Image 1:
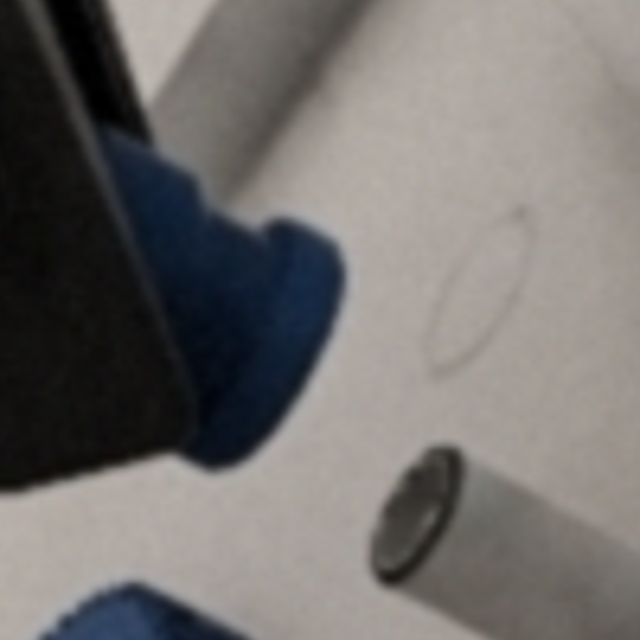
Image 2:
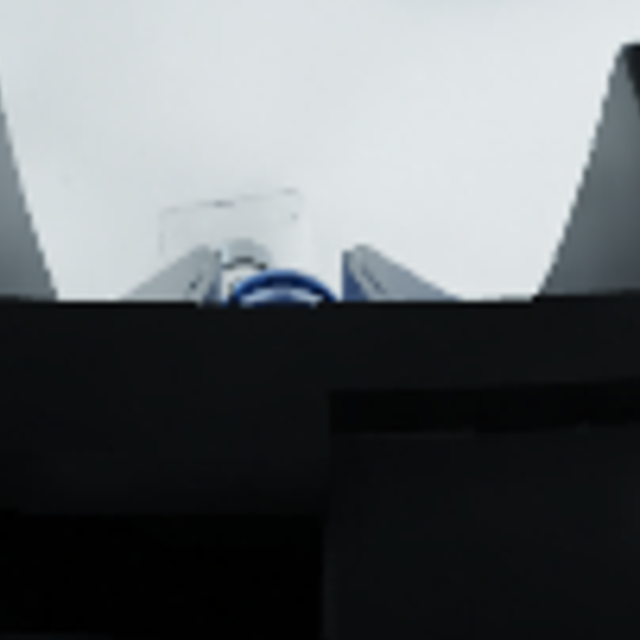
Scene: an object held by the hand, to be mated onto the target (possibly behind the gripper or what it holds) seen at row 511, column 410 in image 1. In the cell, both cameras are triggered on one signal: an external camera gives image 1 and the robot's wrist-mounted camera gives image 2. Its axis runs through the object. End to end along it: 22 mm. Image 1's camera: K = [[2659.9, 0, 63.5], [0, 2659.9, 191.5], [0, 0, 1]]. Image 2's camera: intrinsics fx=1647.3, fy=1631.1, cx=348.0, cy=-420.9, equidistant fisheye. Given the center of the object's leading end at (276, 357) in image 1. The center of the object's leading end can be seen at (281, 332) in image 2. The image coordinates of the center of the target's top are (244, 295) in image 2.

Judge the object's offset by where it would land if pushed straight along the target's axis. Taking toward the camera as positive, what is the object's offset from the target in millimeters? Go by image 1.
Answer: -2.3 mm
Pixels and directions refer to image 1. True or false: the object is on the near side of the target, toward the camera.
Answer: False
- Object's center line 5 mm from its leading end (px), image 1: (197, 315)
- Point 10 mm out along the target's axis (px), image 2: (245, 312)
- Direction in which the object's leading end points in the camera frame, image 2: [-0.05, 0.25, 0.97]
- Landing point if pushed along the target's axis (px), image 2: (278, 314)
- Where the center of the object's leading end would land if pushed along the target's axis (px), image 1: (430, 443)
